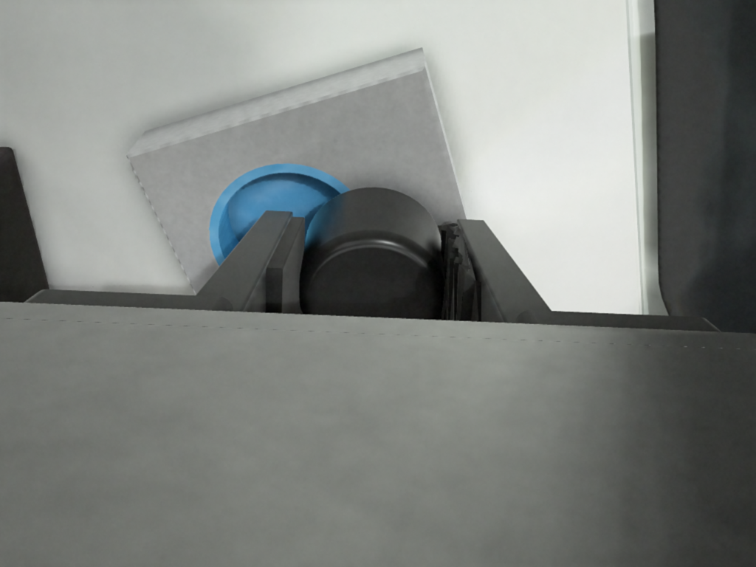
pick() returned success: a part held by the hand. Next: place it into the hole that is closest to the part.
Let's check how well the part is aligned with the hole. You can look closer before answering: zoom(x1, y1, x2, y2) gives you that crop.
zoom(130, 50, 580, 500)
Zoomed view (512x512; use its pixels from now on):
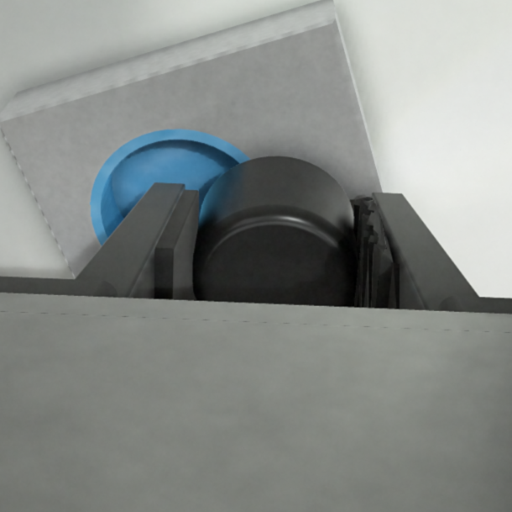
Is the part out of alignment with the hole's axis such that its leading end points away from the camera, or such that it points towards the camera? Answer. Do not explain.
Towards
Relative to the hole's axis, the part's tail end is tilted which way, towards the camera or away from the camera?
Away
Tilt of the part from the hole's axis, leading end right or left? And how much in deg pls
1° left
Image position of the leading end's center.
[276, 224]
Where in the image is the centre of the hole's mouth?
[182, 215]
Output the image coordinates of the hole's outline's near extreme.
[190, 140]
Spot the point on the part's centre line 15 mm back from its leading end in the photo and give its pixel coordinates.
[275, 262]
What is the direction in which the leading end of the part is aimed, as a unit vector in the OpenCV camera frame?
[0.01, -0.56, 0.83]
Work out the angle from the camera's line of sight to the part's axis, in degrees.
31
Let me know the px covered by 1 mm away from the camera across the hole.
3.9
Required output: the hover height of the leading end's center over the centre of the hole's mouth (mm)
2.9
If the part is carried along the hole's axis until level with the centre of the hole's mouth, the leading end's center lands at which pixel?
[277, 217]
